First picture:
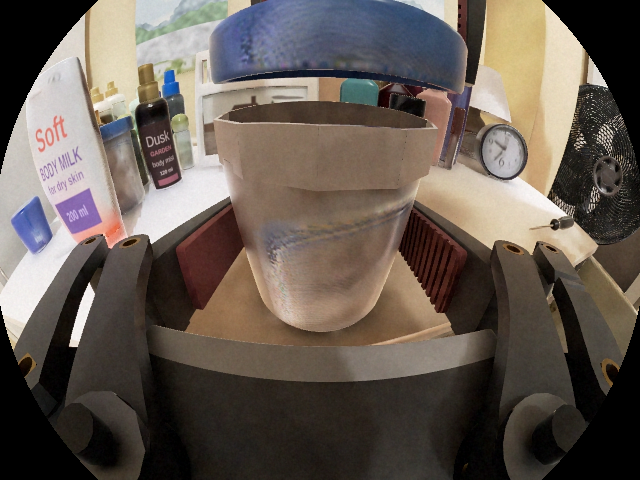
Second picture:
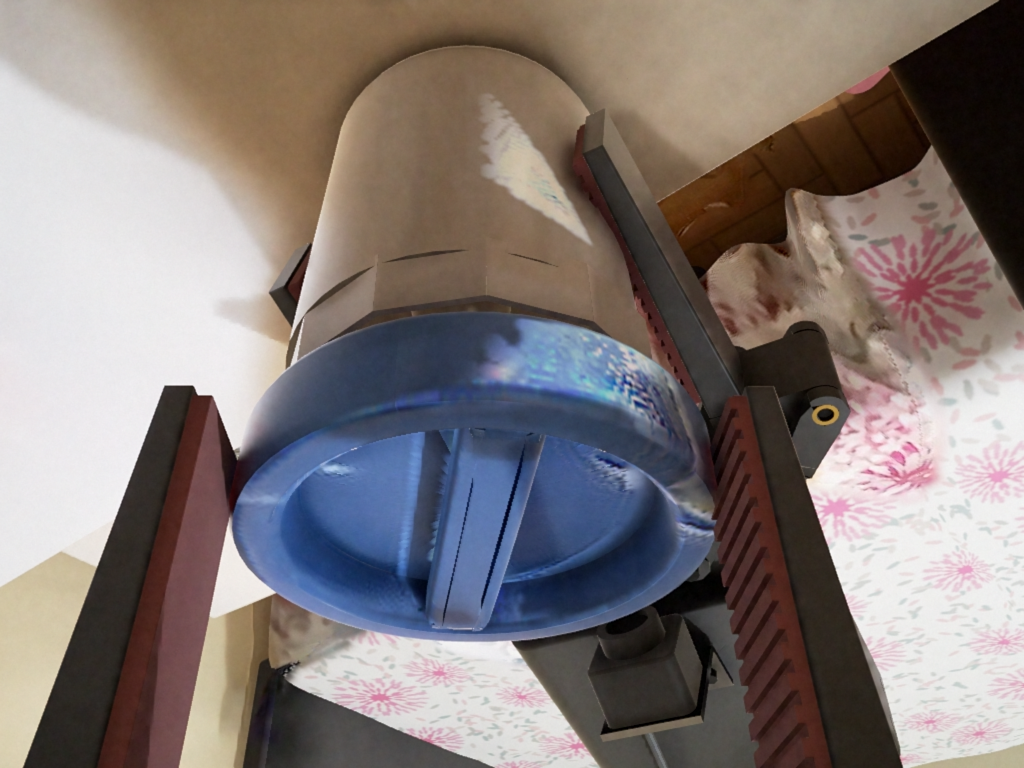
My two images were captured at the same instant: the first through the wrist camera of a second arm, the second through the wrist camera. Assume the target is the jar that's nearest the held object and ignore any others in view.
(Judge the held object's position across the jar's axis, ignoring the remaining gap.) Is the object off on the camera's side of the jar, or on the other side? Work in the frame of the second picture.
the camera's side
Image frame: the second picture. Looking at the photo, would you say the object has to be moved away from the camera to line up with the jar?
Yes
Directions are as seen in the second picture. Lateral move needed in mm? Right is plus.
-1 mm
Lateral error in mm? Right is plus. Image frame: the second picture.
1 mm
